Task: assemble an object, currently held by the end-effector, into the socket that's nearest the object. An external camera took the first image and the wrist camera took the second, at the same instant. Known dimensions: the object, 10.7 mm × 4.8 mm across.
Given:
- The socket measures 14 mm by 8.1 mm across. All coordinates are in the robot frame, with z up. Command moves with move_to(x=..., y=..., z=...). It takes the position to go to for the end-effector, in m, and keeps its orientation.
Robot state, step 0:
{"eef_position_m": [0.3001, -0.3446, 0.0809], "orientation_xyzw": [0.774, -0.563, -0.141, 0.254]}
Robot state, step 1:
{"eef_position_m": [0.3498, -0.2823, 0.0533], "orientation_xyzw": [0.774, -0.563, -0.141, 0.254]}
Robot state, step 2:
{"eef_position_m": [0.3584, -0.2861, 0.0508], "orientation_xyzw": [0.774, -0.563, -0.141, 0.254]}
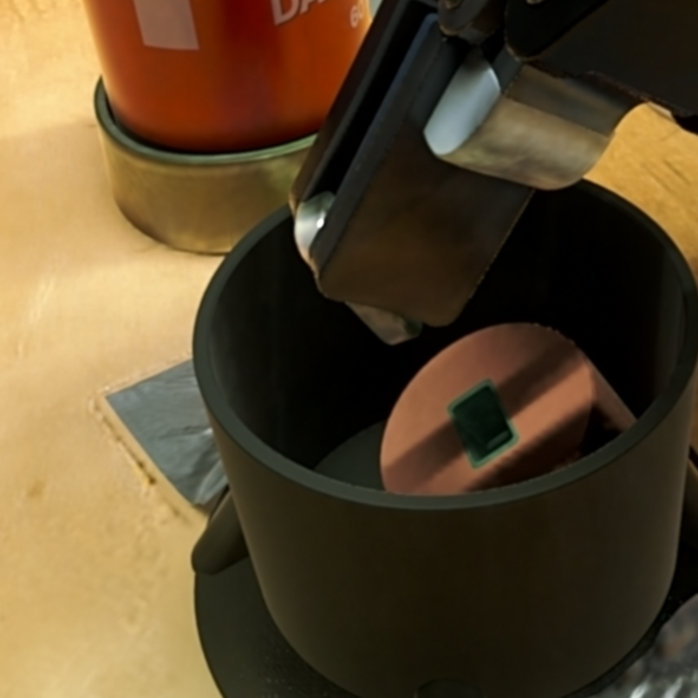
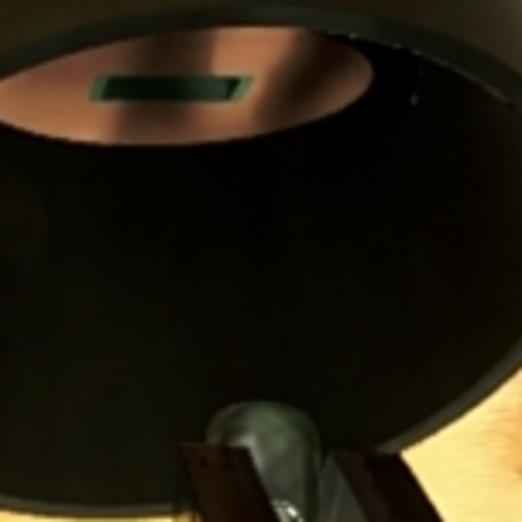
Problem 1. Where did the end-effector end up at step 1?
[0.3498, -0.2823, 0.0533]

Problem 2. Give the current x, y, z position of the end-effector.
[0.3584, -0.2861, 0.0508]
